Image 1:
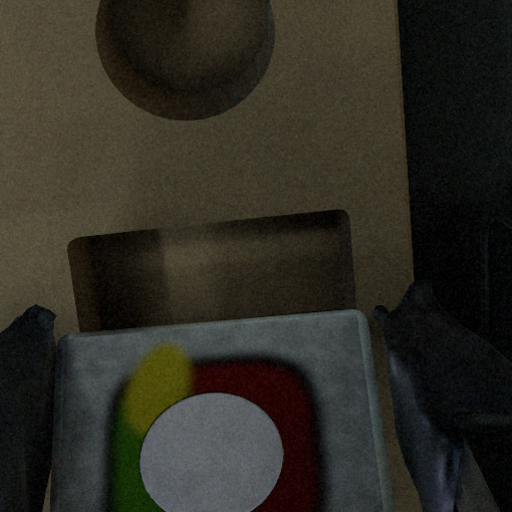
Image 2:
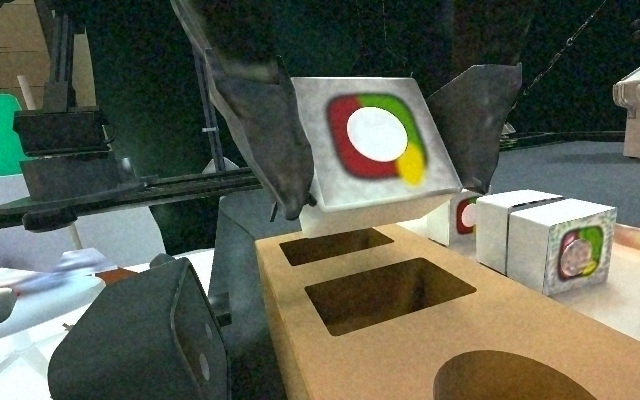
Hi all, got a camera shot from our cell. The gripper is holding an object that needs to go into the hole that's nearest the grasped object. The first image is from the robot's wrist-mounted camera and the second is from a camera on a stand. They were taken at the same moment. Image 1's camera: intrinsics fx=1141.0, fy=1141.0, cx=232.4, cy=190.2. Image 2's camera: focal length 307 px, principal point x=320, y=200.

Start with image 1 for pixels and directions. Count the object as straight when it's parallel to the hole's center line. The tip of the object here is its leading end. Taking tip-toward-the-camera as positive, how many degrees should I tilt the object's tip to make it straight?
-33.9 degrees
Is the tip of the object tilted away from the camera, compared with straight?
No
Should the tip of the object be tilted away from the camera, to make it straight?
Yes
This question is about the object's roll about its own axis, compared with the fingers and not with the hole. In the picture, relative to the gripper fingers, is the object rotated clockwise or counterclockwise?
It's rotated counterclockwise.
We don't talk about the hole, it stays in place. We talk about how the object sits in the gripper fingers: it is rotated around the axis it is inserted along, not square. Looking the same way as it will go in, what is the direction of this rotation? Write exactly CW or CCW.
CCW
